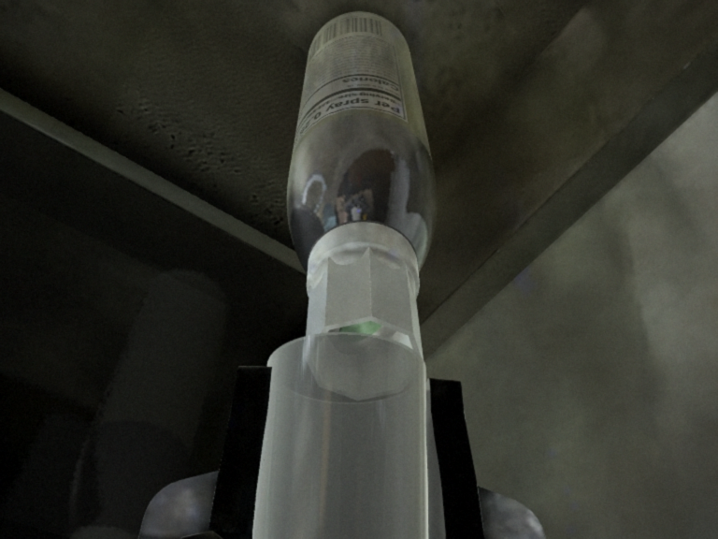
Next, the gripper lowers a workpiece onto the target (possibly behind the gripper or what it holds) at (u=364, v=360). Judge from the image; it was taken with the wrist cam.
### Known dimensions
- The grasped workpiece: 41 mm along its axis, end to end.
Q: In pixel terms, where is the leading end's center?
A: [346, 371]

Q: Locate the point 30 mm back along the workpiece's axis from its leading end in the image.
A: [342, 509]

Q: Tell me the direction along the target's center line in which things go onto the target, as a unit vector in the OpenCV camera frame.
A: [-0.01, -0.61, 0.79]

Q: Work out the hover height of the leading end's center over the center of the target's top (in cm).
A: 1.27 cm

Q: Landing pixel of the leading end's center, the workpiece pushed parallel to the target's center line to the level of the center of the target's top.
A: [347, 332]

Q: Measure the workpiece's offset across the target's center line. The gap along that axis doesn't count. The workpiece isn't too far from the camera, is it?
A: No, it isn't.

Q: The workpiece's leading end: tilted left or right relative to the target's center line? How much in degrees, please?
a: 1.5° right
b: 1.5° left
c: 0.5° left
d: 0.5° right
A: a

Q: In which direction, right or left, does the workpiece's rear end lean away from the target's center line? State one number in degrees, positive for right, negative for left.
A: -1.5

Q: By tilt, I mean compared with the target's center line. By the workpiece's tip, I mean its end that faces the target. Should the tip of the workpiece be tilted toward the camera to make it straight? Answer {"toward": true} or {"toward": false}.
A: {"toward": false}

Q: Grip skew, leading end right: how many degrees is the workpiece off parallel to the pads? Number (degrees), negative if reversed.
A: -0.1
